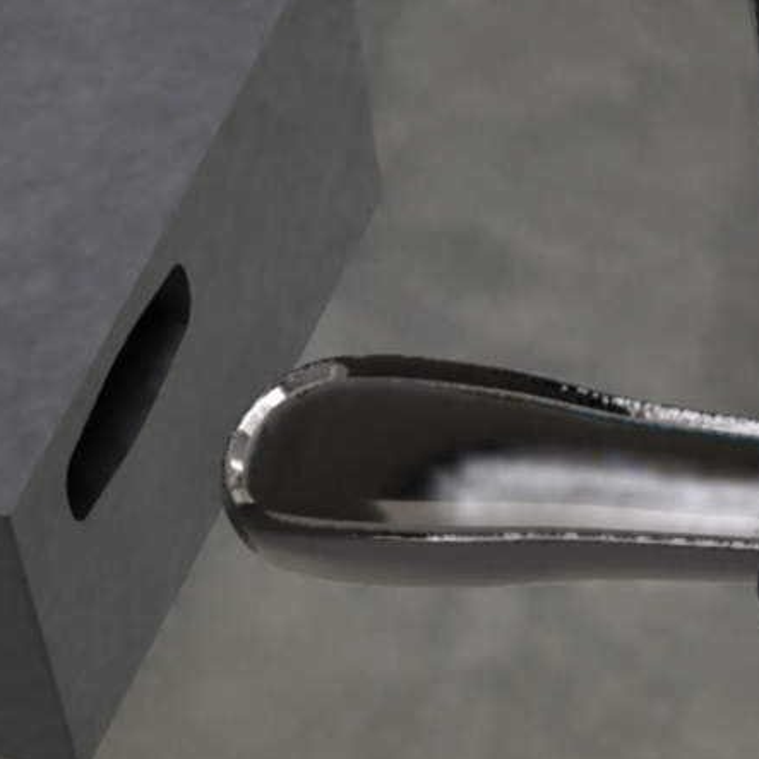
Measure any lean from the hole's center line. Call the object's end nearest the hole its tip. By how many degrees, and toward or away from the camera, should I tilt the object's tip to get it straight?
21 degrees, toward the camera.
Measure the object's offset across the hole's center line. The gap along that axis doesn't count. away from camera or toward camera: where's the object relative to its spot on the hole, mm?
toward camera, 1.9 mm
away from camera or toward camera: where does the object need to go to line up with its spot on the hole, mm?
away from camera, 1.9 mm
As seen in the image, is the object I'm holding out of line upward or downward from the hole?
downward
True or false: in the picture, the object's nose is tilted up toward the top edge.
False
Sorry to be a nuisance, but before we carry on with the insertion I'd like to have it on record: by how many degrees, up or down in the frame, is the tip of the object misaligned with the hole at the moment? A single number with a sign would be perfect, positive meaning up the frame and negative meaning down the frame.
-10°
